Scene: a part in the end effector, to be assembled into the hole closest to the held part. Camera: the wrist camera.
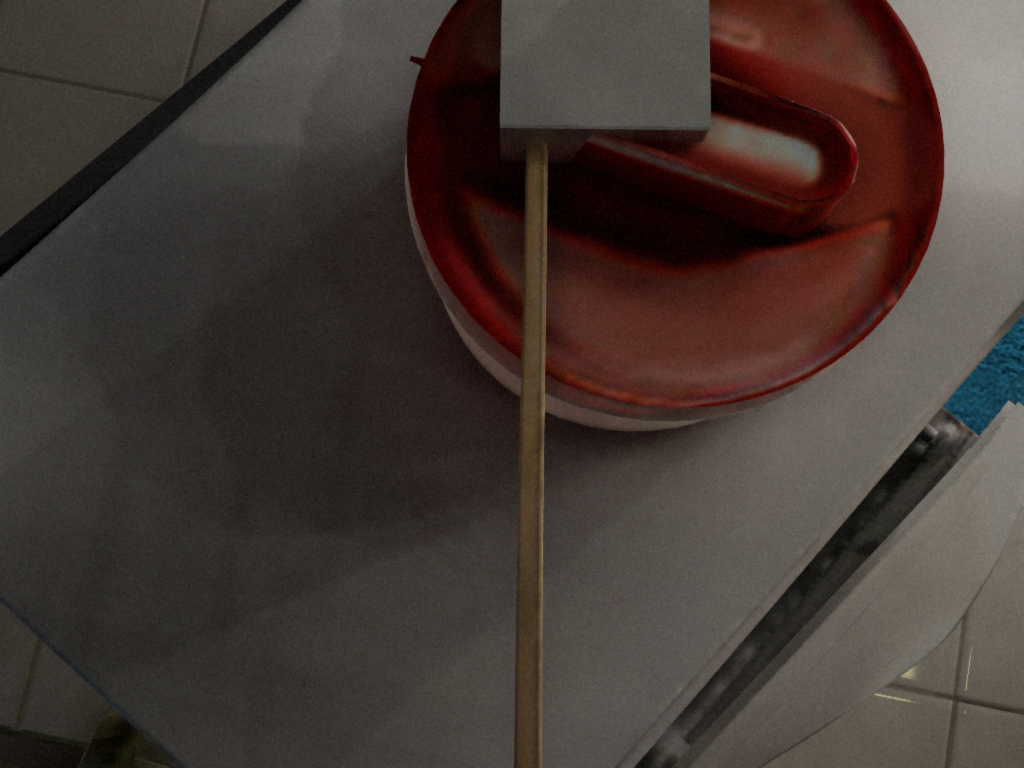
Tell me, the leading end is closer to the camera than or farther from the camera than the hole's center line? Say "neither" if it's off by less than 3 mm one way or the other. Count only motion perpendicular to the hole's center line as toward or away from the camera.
Closer
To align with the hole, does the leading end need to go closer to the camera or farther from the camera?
Farther
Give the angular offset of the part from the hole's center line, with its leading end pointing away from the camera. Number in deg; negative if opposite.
7.6
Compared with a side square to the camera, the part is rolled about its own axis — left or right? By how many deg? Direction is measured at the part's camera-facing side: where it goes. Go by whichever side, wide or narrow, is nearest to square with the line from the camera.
Left, 6.1°
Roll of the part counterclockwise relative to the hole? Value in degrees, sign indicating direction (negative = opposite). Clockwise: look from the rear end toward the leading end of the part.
7.3
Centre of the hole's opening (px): [535, 153]
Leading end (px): [536, 147]
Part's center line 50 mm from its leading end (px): [534, 373]
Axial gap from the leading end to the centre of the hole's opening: 1.2 mm
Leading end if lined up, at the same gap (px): [534, 159]
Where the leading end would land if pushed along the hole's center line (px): [536, 142]
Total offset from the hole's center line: 6.3 mm
